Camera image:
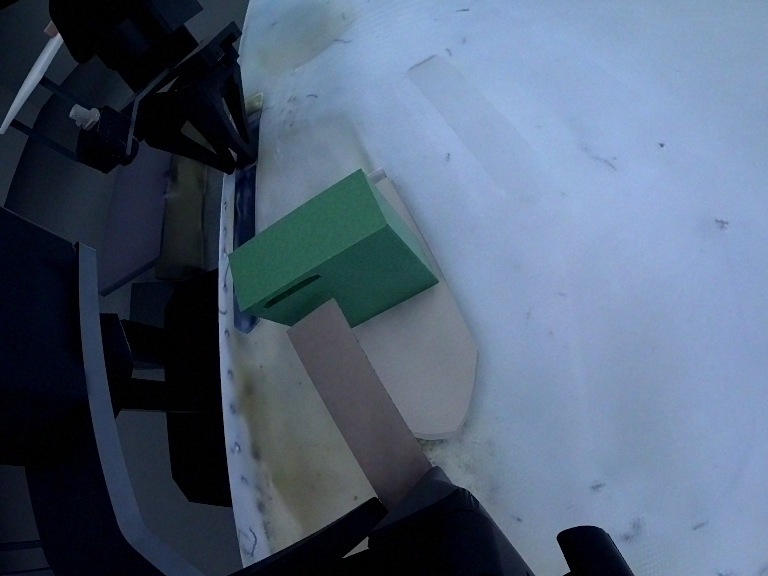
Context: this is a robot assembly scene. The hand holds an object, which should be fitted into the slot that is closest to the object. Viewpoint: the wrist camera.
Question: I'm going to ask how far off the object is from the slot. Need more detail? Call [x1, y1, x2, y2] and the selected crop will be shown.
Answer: [150, 196, 530, 576]
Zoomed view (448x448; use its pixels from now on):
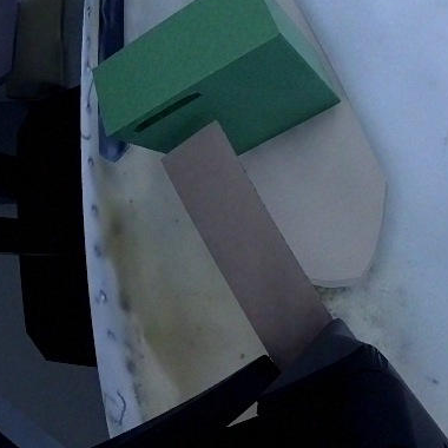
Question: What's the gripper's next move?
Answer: Tilt the object's rear end 9 degrees to the left and 2 degrees nearer to the camera, pivoting on its leading end. Move the object 4.5 mm to the left and 5.5 mm nearer to the camera. Then push it straight in.
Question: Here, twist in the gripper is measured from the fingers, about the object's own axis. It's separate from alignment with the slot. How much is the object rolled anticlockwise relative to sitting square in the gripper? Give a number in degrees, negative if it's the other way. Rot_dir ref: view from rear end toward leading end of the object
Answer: 3
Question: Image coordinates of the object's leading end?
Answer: (187, 140)
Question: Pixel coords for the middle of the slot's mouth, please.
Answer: (165, 112)
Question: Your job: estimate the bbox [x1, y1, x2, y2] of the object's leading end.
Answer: [160, 120, 217, 159]
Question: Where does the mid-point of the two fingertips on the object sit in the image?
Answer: (309, 353)
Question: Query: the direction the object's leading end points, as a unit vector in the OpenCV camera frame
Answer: [-0.50, -0.81, 0.30]
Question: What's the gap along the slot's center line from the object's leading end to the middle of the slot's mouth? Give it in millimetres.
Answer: 9.8 mm
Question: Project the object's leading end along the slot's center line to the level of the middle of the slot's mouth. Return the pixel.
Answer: (179, 115)
